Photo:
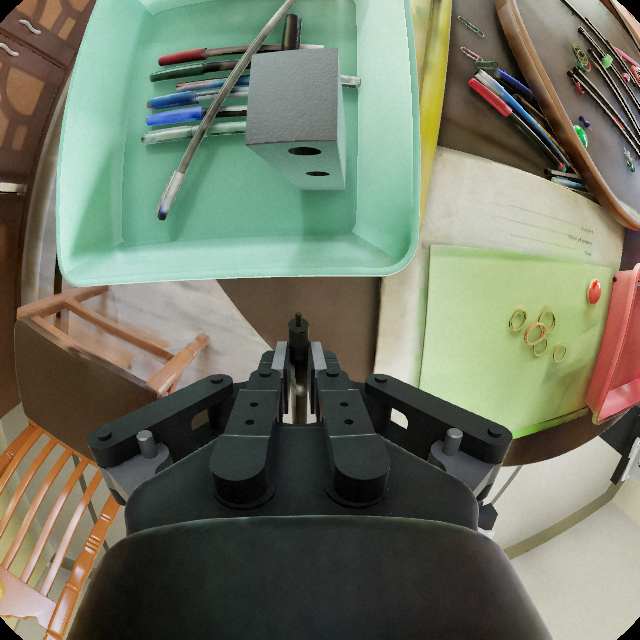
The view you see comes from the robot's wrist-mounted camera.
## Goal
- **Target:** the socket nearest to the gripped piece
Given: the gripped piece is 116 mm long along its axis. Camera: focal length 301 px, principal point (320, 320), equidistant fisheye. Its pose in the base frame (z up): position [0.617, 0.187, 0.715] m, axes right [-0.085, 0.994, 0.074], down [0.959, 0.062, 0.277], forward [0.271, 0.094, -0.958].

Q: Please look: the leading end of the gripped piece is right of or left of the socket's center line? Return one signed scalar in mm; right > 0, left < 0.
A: -2
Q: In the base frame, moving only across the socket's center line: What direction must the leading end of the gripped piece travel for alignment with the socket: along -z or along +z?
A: +z
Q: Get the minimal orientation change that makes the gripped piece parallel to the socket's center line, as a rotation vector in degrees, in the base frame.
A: [2, -27, 0]
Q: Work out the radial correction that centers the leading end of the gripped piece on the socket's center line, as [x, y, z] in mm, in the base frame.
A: [-0.1, 1.7, 4.4]
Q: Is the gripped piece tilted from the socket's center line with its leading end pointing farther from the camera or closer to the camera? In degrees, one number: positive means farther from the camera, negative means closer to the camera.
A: -27
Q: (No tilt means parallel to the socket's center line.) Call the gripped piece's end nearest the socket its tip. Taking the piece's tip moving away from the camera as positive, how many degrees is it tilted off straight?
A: -27°
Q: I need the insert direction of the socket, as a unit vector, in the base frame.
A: [-1.00, -0.07, 0.00]
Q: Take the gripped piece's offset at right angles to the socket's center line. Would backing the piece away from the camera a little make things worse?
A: Yes
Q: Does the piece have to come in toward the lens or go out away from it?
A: in
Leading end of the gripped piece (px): (298, 312)
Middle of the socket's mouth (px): (304, 151)
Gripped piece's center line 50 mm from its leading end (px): (298, 380)
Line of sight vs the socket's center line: 74 deg
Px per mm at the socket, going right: 2.5
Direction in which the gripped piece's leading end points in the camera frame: [0.05, -0.73, -0.68]
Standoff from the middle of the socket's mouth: 68 mm
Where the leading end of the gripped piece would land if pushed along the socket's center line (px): (300, 154)
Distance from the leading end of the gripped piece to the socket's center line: 5 mm
